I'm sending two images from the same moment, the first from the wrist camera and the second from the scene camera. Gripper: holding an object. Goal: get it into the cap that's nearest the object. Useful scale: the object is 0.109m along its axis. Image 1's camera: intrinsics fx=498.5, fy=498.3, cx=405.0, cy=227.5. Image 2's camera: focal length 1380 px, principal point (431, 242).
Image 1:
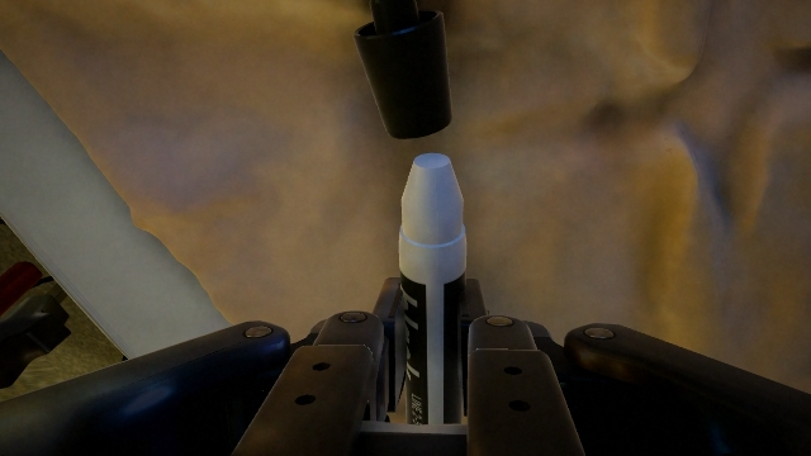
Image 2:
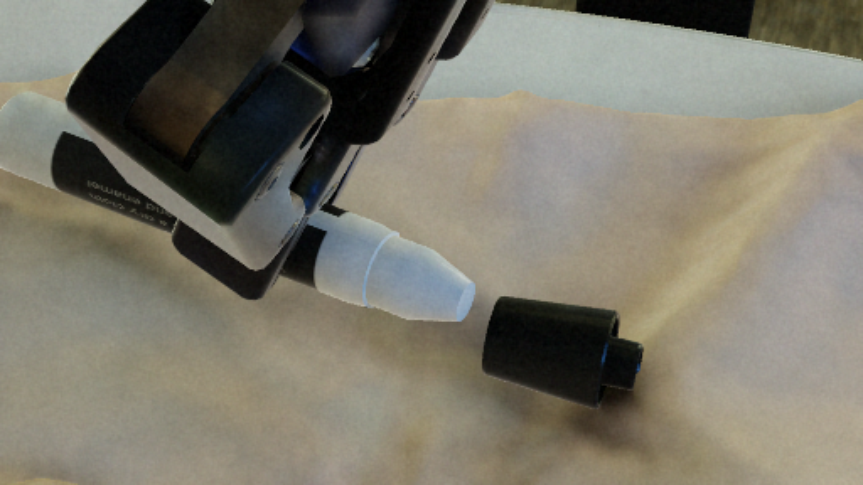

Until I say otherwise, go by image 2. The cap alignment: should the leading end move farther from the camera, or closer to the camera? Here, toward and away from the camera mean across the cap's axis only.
Farther
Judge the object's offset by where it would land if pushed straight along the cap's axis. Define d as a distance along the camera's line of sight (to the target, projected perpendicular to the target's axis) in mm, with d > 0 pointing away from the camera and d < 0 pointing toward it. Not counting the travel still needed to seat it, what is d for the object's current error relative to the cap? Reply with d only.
-9
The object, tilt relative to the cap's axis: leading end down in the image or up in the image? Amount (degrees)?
8° down
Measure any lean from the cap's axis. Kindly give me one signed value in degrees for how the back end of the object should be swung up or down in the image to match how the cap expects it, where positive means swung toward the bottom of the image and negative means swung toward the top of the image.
+8°
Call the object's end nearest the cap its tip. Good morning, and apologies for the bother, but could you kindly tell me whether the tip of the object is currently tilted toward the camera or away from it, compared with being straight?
Toward
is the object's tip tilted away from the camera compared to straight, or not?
no
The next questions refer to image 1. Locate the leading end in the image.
(431, 160)
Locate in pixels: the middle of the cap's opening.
(419, 124)
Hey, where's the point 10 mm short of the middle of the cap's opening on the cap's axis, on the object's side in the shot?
(427, 162)
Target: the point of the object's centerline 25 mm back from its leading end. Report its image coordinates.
(432, 252)
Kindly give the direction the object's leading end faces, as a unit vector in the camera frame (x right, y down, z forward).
[-0.04, -0.84, -0.54]
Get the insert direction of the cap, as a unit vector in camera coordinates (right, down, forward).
[-0.22, -0.82, -0.53]
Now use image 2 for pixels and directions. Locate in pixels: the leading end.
(465, 302)
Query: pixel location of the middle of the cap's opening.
(493, 335)
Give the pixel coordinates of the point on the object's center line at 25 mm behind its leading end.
(352, 258)
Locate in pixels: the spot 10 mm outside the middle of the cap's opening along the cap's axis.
(444, 324)
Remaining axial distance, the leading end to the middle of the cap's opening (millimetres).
5 mm
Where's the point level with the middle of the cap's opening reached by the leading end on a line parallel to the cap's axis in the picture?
(490, 307)
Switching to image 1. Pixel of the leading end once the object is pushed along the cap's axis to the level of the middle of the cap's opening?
(427, 140)
